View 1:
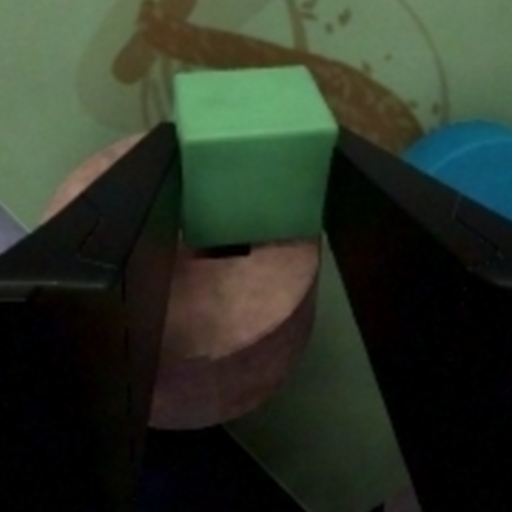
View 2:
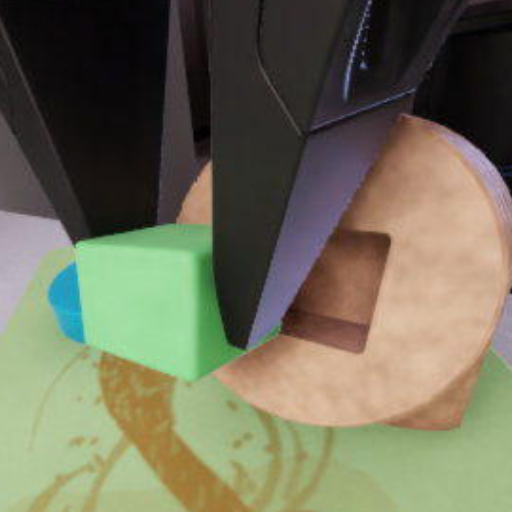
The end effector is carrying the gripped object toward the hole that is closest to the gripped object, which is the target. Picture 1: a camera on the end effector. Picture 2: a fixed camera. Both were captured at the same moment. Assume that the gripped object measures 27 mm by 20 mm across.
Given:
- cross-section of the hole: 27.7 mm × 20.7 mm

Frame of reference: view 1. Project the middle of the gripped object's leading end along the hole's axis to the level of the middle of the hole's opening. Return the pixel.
(244, 210)
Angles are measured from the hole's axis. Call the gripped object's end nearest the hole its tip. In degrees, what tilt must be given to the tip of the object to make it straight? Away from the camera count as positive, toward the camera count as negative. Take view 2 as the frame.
+3°
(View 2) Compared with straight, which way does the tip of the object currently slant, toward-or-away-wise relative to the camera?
Toward the camera
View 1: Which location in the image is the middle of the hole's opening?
(178, 217)
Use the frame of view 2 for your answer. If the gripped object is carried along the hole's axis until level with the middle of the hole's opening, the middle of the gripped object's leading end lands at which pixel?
(227, 273)
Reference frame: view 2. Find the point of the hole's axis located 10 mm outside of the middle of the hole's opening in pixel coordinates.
(267, 295)
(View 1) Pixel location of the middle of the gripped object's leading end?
(244, 204)
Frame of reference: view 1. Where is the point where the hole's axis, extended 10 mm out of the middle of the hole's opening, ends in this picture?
(175, 182)
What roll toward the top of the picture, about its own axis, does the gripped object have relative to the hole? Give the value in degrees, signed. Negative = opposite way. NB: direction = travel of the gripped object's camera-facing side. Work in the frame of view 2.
+4
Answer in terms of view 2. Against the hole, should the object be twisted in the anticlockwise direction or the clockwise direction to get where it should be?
clockwise
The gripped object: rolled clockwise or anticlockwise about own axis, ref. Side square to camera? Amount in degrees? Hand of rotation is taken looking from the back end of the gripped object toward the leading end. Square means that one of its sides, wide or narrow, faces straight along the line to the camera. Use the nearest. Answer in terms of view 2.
clockwise, 22°
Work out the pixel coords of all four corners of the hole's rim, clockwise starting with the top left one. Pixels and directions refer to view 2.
(231, 218), (393, 233), (363, 356), (222, 318)
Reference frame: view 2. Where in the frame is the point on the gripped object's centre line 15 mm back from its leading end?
(174, 291)
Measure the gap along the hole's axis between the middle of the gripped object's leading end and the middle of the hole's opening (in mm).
2 mm
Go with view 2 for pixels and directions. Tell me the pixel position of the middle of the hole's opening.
(293, 283)
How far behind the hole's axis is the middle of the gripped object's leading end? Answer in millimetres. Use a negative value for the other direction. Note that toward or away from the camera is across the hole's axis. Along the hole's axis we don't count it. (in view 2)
+12
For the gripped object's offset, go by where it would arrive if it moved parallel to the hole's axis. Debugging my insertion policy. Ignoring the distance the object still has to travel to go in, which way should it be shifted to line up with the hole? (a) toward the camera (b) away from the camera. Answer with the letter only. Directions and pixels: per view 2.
a
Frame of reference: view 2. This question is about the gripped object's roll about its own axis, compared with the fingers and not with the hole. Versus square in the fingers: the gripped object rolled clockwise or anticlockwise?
anticlockwise
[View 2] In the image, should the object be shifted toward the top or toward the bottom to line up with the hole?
Toward the bottom
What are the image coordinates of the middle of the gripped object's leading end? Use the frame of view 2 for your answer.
(223, 275)
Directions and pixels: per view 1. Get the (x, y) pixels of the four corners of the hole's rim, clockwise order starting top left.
(116, 184), (240, 175), (252, 256), (106, 266)
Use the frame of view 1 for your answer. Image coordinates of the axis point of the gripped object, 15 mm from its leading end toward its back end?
(247, 148)
